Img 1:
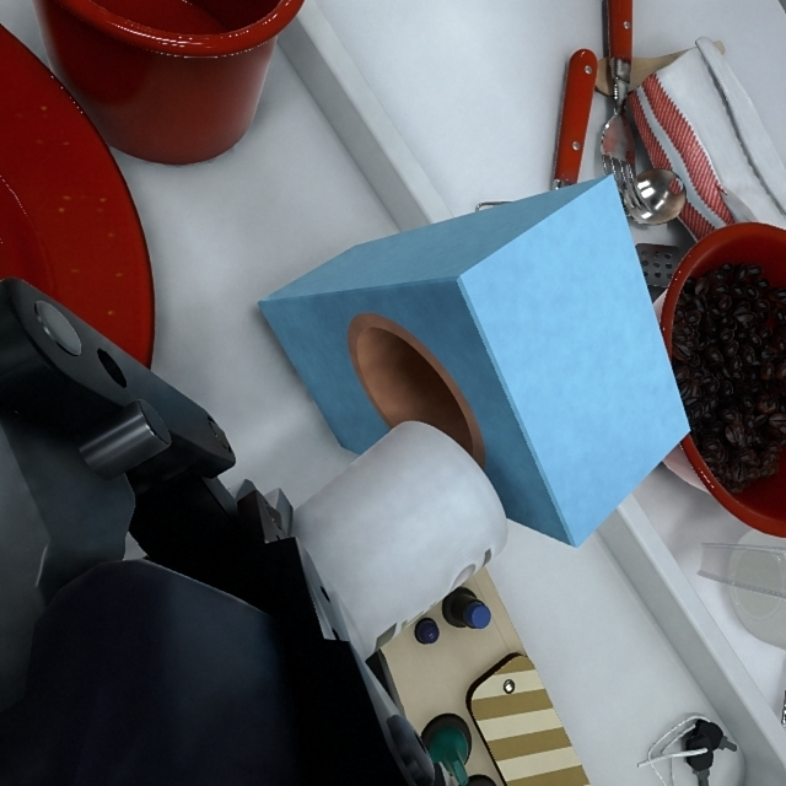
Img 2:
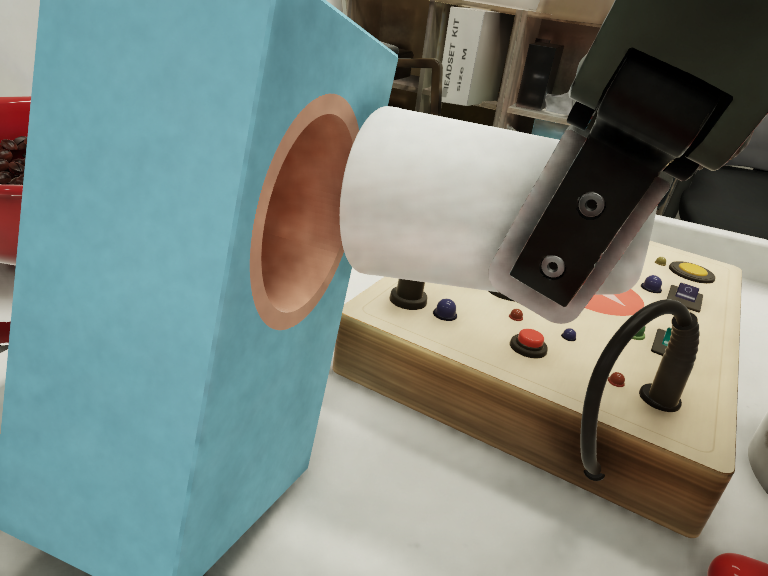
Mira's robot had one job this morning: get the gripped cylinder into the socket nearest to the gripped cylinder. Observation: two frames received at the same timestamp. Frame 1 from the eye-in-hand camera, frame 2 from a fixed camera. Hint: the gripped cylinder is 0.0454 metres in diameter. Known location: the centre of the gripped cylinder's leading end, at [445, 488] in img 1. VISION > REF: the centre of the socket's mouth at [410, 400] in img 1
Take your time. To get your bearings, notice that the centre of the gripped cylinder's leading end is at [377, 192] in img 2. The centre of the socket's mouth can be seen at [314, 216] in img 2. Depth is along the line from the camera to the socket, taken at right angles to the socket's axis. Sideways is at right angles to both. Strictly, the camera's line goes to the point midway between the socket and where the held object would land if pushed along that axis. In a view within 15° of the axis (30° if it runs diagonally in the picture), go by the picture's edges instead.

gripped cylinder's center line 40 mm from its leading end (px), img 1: [335, 577]
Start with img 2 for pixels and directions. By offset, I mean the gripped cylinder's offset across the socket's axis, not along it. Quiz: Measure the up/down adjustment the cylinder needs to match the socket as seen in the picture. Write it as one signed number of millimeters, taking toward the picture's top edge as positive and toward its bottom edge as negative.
-10 mm
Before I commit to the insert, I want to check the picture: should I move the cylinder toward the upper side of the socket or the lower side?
Move it toward the lower side in the picture.
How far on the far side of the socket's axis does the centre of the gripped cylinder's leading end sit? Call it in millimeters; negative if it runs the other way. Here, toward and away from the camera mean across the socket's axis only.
+24
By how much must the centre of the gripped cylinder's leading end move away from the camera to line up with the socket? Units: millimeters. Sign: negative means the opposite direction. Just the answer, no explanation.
-24
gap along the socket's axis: 6 mm
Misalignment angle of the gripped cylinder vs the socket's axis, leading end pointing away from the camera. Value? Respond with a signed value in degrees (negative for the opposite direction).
+6
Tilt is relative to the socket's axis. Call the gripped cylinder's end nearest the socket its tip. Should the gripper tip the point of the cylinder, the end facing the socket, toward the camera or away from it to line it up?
Toward the camera
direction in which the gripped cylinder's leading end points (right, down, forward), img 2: [-0.91, -0.21, 0.35]
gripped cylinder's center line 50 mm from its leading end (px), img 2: [562, 222]
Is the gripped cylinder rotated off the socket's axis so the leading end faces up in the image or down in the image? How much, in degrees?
down, 4 degrees
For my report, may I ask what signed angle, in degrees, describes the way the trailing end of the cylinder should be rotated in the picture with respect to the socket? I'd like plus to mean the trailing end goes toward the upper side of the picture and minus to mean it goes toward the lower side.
-4°
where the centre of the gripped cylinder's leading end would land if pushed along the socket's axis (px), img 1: [461, 475]
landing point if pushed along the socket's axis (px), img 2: [356, 186]
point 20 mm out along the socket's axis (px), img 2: [391, 237]
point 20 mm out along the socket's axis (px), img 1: [356, 441]
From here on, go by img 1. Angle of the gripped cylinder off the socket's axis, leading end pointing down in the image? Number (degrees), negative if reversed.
+2
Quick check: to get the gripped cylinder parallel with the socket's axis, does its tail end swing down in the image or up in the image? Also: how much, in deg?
down, 2 degrees
